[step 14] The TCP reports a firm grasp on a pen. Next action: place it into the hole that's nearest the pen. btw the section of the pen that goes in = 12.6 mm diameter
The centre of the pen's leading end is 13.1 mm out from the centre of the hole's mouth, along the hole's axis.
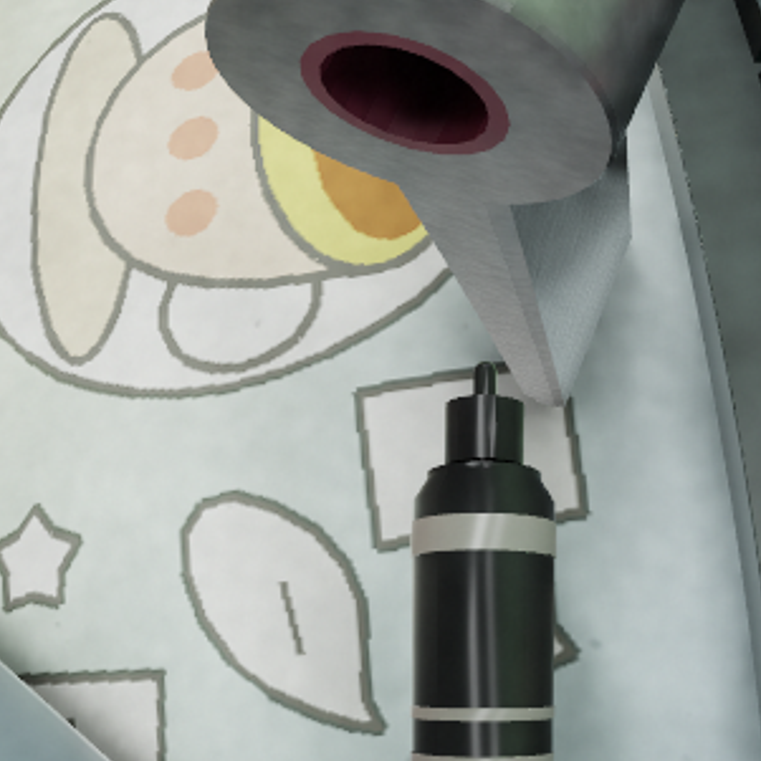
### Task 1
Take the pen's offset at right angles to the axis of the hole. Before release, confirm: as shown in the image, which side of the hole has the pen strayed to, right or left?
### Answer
Right
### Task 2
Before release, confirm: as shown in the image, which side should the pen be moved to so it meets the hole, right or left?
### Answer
Left
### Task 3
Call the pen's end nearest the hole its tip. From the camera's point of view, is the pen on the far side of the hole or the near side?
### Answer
The far side
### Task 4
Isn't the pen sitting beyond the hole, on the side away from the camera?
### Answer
Yes
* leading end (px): x=485, y=361
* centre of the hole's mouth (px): x=403, y=96
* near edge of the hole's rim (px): x=414, y=52
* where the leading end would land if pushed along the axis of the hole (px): x=535, y=241
